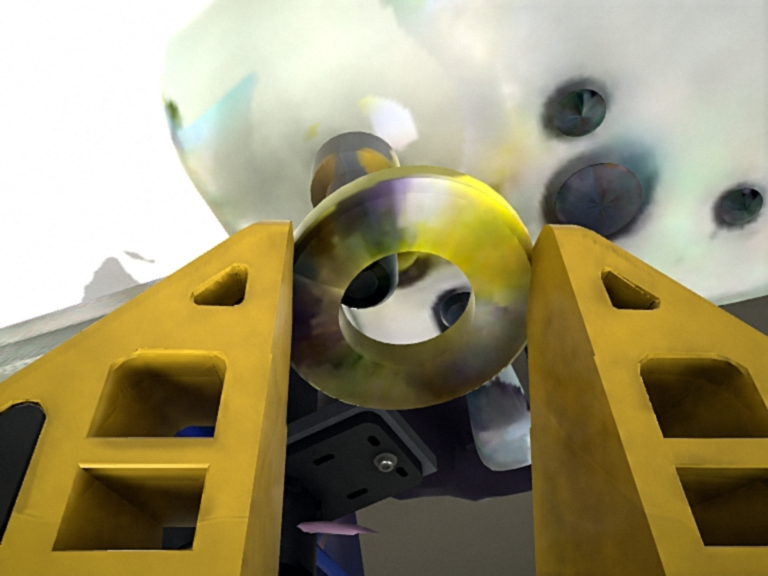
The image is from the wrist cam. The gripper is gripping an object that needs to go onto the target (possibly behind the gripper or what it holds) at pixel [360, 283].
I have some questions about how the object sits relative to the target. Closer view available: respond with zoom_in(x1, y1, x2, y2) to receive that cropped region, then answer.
zoom_in(230, 60, 620, 450)
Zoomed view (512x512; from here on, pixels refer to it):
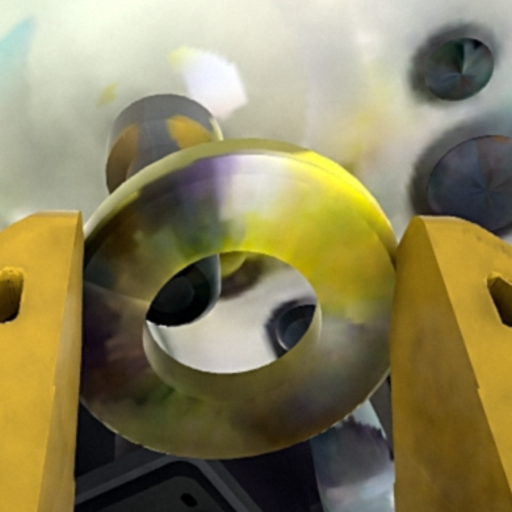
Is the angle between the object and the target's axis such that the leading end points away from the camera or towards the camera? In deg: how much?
away, 6 deg
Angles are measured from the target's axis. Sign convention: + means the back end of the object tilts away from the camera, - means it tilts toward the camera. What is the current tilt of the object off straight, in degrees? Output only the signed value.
-6
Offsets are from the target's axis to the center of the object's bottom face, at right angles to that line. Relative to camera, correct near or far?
Far
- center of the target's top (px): [171, 292]
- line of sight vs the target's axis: 37 deg
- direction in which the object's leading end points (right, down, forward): [-0.04, -0.53, 0.85]
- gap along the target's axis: 4.1 mm
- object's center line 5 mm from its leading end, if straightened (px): [229, 330]
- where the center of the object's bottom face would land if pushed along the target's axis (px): [224, 276]
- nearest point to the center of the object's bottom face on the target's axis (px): [171, 316]
